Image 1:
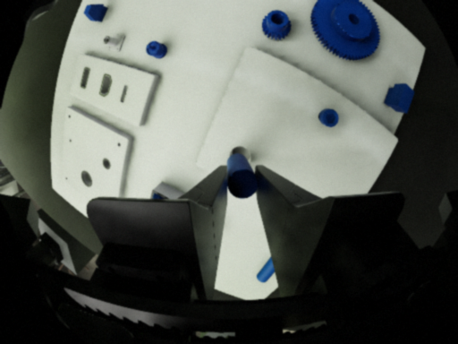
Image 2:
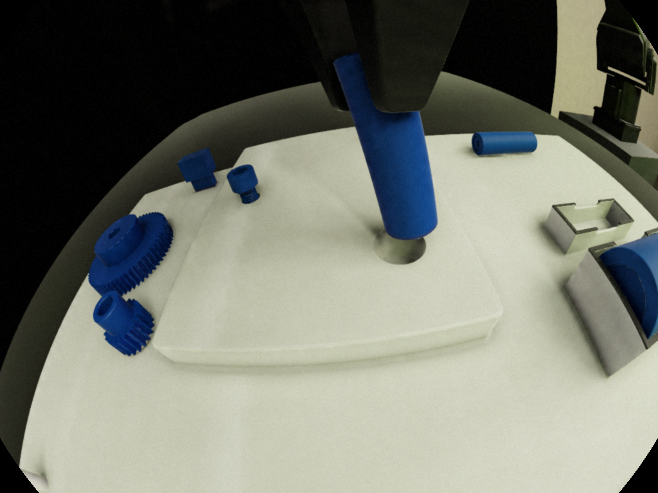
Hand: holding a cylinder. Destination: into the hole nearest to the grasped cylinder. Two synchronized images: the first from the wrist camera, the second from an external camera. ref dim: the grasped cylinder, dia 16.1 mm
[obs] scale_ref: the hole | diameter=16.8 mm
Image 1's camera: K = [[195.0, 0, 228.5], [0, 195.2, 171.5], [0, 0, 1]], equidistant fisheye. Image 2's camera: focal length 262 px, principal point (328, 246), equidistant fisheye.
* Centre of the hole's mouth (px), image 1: (240, 156)
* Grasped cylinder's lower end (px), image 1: (237, 163)
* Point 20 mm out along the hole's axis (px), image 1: (237, 164)
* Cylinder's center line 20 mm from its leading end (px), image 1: (239, 170)
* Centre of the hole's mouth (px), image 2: (399, 244)
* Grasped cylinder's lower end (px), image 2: (411, 224)
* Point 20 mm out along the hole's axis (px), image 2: (399, 190)
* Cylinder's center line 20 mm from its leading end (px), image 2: (398, 162)
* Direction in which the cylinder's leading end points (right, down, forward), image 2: [0.33, 0.76, 0.56]
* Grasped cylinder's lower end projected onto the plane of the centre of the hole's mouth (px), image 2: (410, 242)
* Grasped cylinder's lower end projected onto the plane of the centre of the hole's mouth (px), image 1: (238, 160)
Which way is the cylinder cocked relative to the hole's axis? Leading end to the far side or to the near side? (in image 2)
Near side
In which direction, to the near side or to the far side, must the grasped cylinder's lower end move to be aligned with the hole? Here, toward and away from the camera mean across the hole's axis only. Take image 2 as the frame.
Near side
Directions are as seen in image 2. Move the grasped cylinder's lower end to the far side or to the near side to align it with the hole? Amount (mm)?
Near side, 1.0 mm
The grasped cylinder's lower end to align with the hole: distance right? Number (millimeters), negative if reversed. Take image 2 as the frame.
-3.5
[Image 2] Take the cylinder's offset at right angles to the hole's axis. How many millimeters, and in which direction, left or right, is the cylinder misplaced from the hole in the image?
3.5 mm, right
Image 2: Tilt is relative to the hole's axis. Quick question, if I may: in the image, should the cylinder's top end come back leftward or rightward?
It should come back 10.8° rightward.
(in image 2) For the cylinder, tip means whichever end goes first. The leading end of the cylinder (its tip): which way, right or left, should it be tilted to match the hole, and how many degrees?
Left, 10.8°
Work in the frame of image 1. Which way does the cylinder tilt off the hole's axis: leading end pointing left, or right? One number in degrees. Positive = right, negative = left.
-7.9
